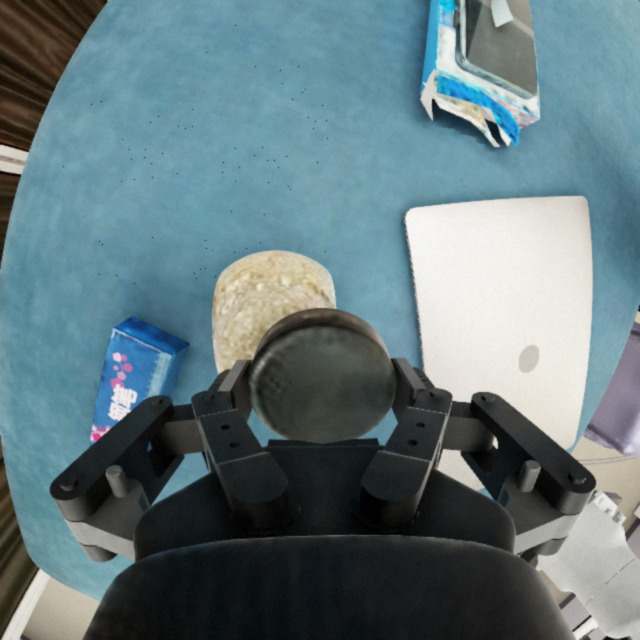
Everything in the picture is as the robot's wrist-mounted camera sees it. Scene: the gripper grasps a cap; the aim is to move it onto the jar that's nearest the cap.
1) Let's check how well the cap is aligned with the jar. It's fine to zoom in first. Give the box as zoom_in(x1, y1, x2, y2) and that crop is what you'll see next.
zoom_in(170, 190, 510, 530)
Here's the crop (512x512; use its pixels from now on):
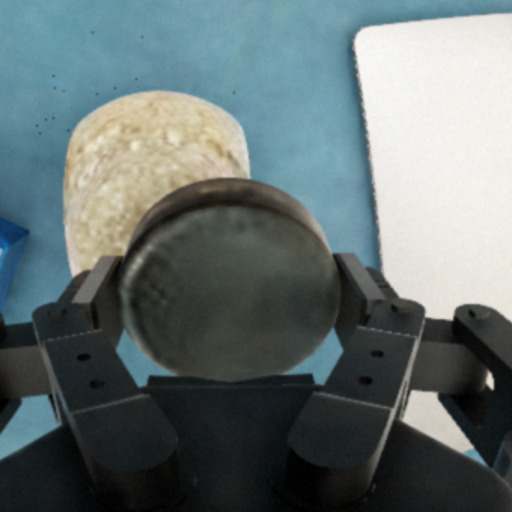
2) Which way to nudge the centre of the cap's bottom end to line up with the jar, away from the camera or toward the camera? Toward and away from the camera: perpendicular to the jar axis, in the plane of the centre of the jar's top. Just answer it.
toward
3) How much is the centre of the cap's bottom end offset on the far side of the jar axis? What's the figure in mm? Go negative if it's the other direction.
+7.6
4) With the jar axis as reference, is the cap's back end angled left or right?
left
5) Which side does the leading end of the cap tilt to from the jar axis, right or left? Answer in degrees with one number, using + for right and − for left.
+7
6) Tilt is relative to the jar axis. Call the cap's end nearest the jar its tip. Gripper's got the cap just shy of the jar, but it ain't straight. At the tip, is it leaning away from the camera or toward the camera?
Toward
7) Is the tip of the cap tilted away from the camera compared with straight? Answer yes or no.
no
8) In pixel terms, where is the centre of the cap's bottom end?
(228, 273)
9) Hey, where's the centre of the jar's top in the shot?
(156, 248)
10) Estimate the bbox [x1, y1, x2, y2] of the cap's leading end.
[126, 177, 330, 350]
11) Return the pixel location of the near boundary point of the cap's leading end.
(218, 177)
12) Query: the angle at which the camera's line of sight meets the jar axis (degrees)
20°
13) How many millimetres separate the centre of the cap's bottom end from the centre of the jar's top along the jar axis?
9.8 mm
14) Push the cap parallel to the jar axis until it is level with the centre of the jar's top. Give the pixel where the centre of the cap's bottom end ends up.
(225, 262)
